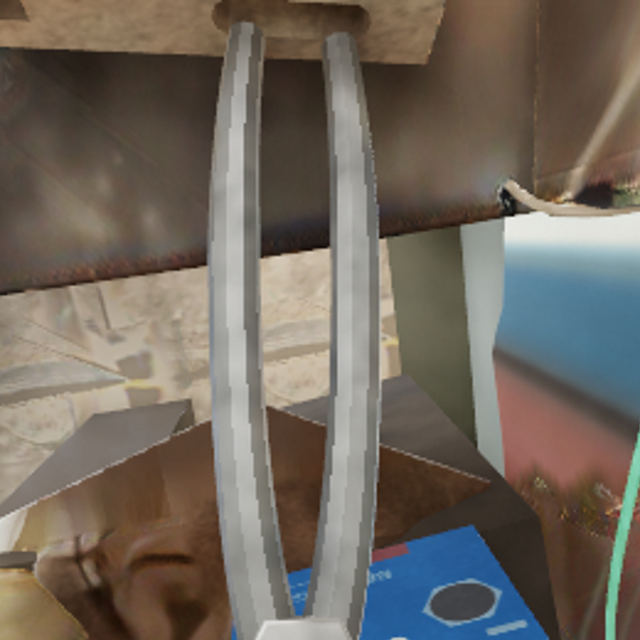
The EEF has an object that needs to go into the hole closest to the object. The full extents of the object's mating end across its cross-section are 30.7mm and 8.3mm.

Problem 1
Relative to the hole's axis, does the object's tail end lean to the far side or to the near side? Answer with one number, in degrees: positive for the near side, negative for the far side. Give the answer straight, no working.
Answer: +3
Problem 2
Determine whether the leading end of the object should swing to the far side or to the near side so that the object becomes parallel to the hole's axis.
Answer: near side
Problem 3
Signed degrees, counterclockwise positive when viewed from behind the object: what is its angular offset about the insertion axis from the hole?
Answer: -5
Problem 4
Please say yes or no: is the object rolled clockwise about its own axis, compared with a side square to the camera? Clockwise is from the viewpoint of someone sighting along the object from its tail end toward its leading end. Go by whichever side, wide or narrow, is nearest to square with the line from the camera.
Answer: yes
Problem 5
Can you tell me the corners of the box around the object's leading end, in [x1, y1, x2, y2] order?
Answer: [228, 19, 356, 58]
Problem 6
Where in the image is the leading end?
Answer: [293, 39]
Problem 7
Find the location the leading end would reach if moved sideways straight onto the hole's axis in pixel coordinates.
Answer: [291, 39]
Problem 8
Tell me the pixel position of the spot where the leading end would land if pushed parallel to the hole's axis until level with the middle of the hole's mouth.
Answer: [293, 20]
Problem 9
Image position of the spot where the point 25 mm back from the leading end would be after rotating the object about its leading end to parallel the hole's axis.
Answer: [293, 157]
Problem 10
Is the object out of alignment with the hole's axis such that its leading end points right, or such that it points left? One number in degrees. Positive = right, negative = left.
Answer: 0
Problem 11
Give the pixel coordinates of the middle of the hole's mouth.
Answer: [291, 20]
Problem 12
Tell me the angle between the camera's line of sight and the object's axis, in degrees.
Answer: 46
